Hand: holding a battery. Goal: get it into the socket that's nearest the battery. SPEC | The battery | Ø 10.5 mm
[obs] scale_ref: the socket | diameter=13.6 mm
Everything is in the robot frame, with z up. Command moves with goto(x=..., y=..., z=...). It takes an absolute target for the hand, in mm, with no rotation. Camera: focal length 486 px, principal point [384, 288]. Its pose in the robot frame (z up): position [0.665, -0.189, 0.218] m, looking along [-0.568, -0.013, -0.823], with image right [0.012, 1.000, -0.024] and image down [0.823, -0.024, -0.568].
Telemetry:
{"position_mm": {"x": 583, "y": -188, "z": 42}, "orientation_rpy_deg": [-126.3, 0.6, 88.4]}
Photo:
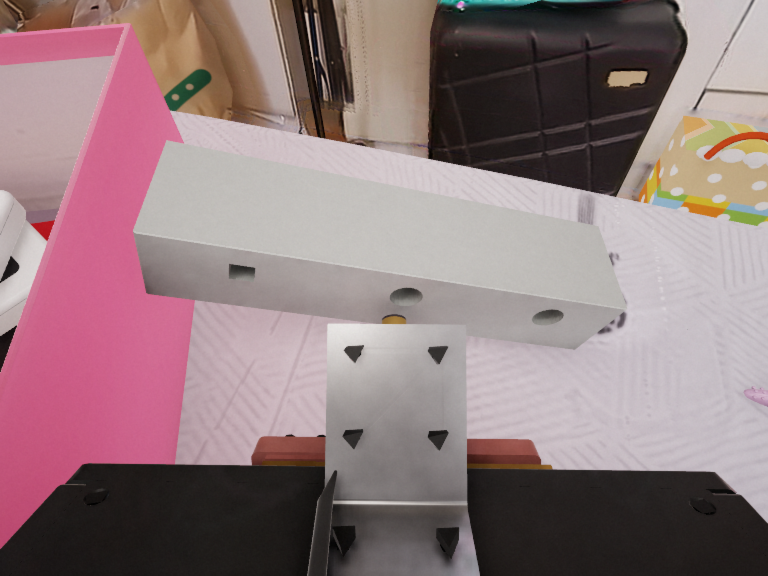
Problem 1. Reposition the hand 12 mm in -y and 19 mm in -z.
goto(x=583, y=-200, z=23)
